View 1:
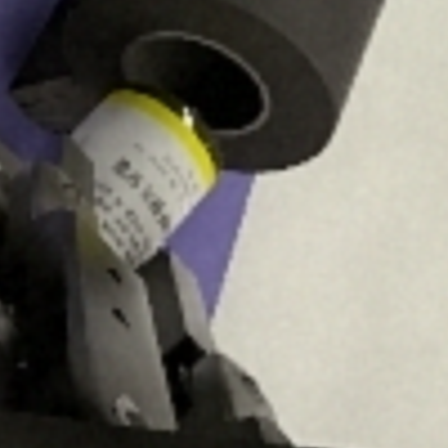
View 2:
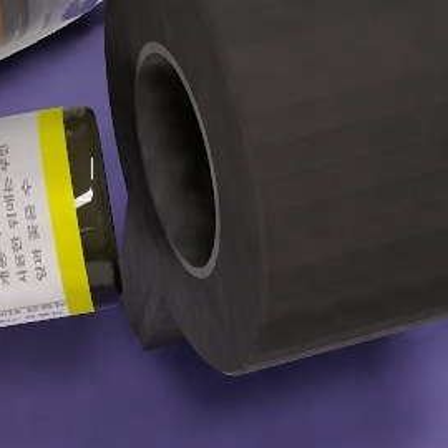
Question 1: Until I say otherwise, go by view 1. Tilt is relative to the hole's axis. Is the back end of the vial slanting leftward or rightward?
It slants leftward.

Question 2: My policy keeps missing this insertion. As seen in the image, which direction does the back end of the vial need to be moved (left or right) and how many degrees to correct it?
Right, 15 degrees

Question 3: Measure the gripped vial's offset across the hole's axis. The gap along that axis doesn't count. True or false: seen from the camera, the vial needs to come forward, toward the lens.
True

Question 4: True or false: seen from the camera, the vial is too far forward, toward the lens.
False

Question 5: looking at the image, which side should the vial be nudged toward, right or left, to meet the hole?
right

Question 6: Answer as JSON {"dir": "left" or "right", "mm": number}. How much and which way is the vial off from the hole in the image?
{"dir": "left", "mm": 1}
